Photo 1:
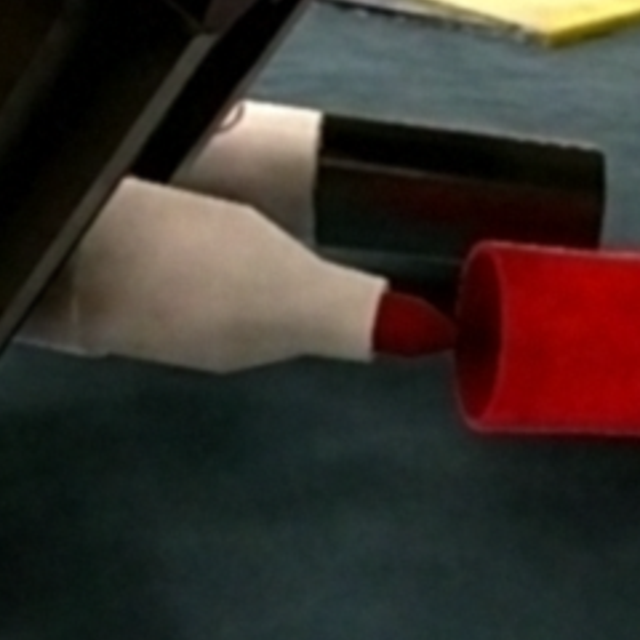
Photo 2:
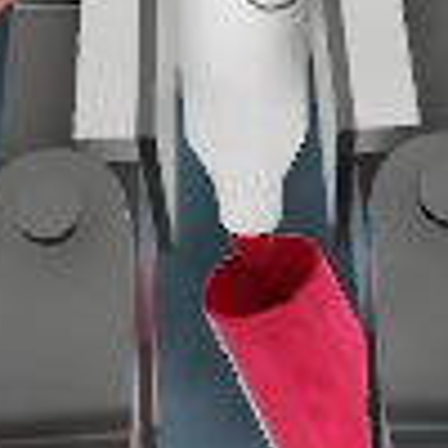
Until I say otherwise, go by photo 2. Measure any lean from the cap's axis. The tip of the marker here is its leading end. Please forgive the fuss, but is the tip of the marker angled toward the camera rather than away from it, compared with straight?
No
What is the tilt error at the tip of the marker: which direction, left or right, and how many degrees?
Left, 20°
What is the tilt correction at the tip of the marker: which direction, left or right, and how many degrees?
Right, 20°
